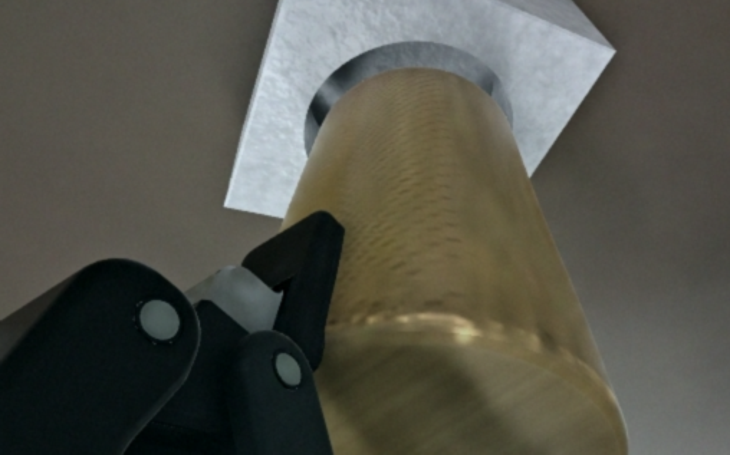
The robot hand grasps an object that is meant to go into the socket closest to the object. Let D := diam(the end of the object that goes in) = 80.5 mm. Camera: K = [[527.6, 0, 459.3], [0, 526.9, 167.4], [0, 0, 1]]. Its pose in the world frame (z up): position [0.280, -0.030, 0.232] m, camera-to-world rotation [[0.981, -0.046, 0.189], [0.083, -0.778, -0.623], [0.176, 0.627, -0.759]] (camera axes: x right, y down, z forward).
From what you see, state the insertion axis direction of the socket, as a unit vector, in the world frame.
[0.00, 0.00, -1.00]
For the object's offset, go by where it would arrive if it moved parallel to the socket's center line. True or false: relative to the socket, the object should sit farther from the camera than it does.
False
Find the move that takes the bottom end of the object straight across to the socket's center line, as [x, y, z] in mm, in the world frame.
[-1.1, 4.6, 0.0]
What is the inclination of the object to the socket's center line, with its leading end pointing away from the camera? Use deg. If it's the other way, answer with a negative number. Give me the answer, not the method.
12
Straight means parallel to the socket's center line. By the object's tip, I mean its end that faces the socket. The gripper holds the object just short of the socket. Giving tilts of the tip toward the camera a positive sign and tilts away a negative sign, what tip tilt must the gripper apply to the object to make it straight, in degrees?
+12°
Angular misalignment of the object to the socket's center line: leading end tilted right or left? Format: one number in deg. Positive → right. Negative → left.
5
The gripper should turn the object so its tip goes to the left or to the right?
So the tip goes to the left.
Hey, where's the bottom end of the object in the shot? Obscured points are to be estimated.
(416, 162)
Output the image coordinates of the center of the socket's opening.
(411, 138)
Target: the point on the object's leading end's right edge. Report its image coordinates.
(515, 148)
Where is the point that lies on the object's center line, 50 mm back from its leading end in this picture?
(416, 234)
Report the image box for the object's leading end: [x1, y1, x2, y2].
[315, 65, 514, 243]
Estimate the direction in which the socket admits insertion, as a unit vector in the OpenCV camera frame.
[-0.18, -0.63, 0.76]
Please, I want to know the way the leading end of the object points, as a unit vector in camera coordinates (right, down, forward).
[-0.07, -0.47, 0.88]
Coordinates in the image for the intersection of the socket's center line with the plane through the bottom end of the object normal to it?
(414, 153)
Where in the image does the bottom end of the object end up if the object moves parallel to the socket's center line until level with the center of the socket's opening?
(414, 146)
